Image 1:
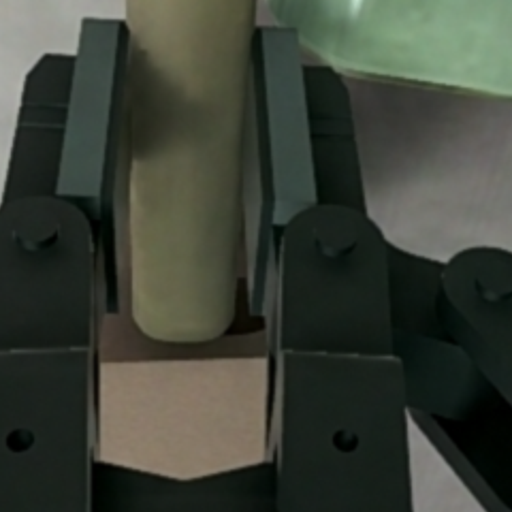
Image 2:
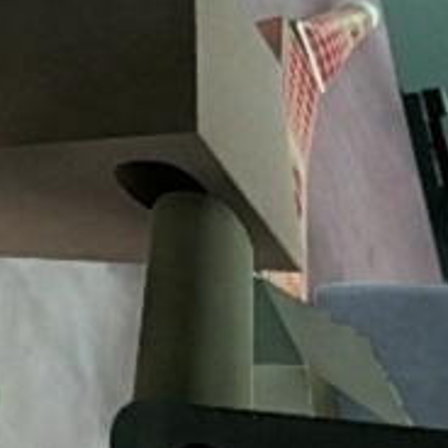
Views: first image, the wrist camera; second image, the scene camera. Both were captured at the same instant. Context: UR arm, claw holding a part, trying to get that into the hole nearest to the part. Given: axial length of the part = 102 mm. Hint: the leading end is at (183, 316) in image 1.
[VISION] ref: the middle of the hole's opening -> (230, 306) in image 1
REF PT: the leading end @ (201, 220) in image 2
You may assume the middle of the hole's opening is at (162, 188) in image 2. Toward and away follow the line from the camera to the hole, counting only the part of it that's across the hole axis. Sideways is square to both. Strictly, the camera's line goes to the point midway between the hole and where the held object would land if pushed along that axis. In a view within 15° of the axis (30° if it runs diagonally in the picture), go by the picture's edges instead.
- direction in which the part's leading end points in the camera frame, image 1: [-0.10, 0.69, 0.72]
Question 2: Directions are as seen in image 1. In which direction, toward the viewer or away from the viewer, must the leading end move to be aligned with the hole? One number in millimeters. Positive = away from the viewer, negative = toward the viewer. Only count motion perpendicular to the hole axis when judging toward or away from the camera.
2.2
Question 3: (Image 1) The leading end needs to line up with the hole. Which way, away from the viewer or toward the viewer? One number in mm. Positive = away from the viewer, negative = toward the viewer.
2.2
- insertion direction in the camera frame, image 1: [0.02, 0.68, 0.73]
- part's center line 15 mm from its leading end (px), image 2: (197, 297)
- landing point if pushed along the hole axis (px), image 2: (201, 213)
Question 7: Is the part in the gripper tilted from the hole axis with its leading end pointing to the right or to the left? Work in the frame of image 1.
left
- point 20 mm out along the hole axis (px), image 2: (160, 298)
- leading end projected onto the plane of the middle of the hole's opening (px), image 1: (184, 321)
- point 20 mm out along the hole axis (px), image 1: (222, 226)
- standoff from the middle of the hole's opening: 1.4 mm
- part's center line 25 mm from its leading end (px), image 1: (186, 212)
